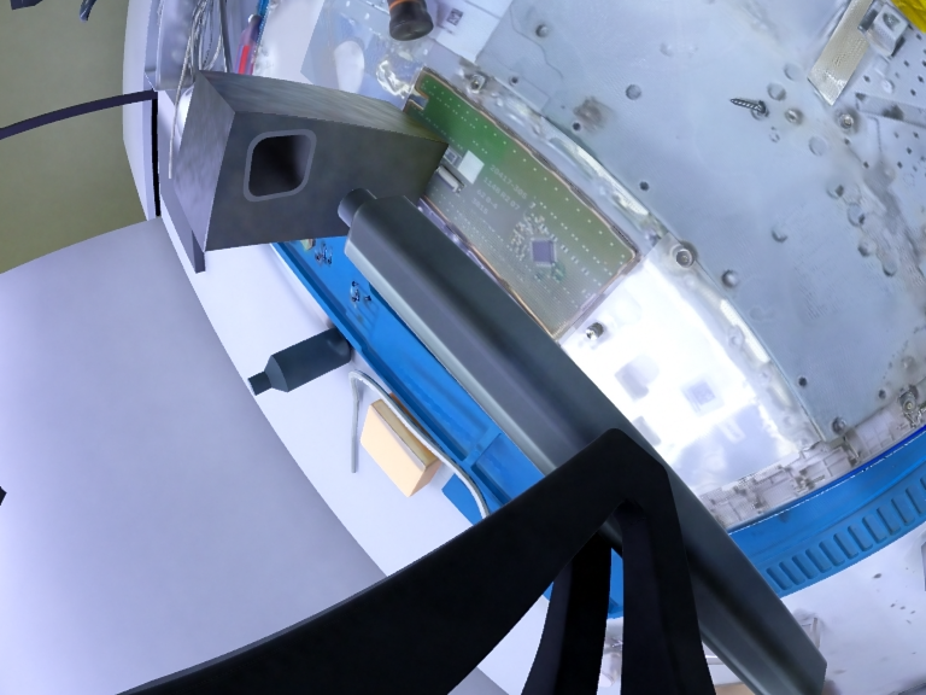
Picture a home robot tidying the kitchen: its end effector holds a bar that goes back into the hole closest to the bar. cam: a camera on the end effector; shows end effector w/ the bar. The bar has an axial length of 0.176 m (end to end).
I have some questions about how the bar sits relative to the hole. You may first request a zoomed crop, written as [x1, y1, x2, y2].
[190, 90, 540, 440]
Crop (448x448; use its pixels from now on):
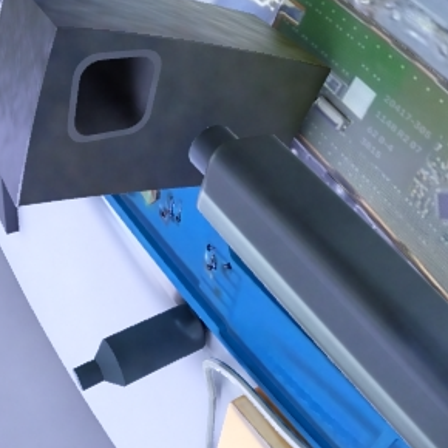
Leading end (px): (209, 144)
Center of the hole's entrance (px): (114, 96)
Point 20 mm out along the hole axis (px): (154, 142)
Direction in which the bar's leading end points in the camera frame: [-0.66, -0.71, 0.24]
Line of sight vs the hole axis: 38°

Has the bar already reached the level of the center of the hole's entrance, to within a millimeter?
No
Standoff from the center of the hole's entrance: 26.3 mm

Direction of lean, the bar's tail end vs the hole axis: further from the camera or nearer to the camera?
Further

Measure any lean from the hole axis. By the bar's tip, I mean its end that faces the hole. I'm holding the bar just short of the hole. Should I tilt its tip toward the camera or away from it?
Away from the camera.

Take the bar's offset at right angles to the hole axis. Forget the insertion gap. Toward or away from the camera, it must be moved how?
Toward the camera

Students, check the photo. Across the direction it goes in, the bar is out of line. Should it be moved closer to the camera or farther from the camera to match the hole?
Closer

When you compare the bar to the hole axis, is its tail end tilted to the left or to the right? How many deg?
0°

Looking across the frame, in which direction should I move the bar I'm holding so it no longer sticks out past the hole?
To the left.
